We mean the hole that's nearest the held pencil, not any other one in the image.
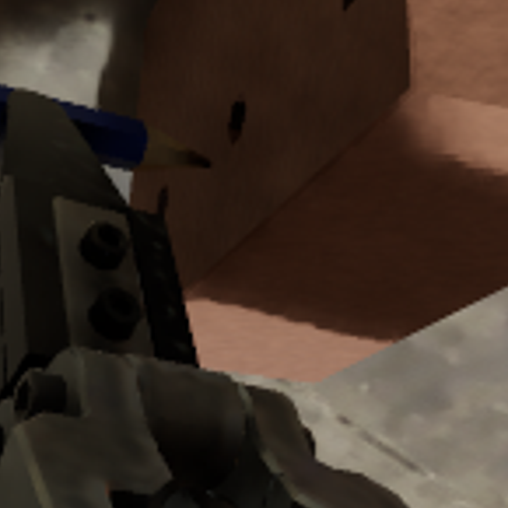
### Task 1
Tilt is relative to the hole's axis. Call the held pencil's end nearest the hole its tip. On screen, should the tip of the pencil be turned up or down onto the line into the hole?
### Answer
up
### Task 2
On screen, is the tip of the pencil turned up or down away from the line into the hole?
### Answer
down
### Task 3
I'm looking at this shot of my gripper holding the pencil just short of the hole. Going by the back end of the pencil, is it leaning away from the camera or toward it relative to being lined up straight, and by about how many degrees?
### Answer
Toward the camera, 15°
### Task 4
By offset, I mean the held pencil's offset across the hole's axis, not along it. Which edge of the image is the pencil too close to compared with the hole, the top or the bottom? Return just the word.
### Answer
bottom
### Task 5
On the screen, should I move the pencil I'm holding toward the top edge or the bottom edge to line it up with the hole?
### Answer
top
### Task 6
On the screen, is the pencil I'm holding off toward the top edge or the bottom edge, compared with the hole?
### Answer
bottom
